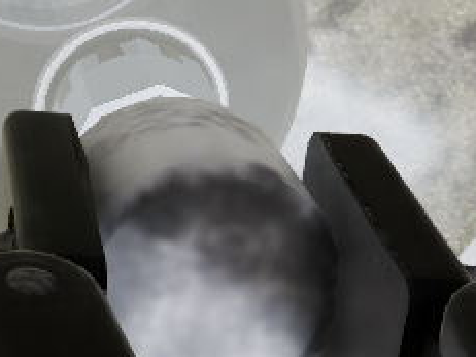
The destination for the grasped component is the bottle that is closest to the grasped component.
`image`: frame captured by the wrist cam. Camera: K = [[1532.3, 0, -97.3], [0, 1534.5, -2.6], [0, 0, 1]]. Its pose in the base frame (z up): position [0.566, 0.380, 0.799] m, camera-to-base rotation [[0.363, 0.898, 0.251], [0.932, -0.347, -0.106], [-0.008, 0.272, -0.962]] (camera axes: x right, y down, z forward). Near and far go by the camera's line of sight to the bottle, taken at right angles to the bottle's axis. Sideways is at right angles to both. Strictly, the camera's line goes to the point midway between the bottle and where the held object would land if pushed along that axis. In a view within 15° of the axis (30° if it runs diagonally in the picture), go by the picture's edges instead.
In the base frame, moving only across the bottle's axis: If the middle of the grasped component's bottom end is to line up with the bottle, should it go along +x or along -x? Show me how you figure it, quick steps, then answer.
Move right ≈ 0.1 mm, along [-0.02, 1.00, 0.00]
Move to the far side ≈ 2.8 mm, along [1.00, 0.02, 0.00]
x: 0.1 × -0.02 + 2.8 × 1.0 = 2.8 mm
Answer: +x
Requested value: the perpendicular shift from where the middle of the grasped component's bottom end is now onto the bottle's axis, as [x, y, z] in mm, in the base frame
[2.8, 0.1, 0.0]
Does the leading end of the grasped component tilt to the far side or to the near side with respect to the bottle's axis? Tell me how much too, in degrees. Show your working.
Leading end at (171, 216)
20 mm back along its center line: (202, 288)
If it were straight, that would be at (203, 297)
The difference has a component of 8.5 px to the near side
At about 8.94 px/mm, that's 8.5 / 8.94 = 1.0 mm
Its tail end leans asin(1.0 / 20) = 3° that way, so its leading end points to the far side
Answer: 3 degrees to the far side
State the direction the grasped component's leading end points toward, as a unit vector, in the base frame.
[0.05, -0.01, -1.00]
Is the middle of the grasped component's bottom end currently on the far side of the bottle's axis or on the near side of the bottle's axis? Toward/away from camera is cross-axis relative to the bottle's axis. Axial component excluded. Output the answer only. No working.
near side
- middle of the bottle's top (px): (154, 171)
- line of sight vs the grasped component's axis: 23 degrees
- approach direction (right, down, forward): [0.01, -0.27, 0.96]
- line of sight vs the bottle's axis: 24 degrees
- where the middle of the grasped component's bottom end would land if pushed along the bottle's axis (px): (146, 152)
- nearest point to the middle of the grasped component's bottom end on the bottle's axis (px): (180, 237)
